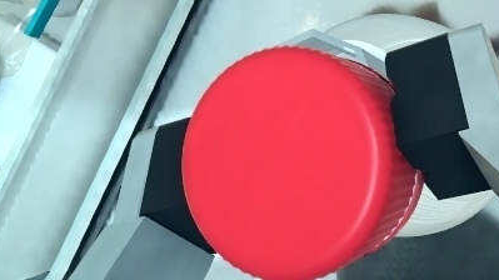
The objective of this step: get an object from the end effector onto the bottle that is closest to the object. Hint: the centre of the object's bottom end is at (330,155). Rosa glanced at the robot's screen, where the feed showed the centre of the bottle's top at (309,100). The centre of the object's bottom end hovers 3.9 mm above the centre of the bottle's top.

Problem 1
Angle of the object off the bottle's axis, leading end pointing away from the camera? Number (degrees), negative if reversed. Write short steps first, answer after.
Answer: If it were straight, the object would be seen about 19° from end-on
It's seen about 19° from end-on
Its back end leans 19 - 19 = 0°
=> 0

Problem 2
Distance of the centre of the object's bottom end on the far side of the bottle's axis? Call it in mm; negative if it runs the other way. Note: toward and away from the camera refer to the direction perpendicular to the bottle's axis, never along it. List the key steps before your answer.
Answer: Leading end at (330,155), bottle at (309,100)
Gap along the axis ≈ 3.9 mm
Pushed straight on, it lands at (338,155)
Its miss has a component of 35.1 px toward the camera
Scale that way ≈ 5.39 px/mm
Offset = 35.1 / 5.39 = 6.5 mm
=> -6.5
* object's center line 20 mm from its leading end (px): (280,159)
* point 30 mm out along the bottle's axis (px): (224,80)
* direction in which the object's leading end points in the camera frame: [0.34, 0.21, 0.91]
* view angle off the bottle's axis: 22°
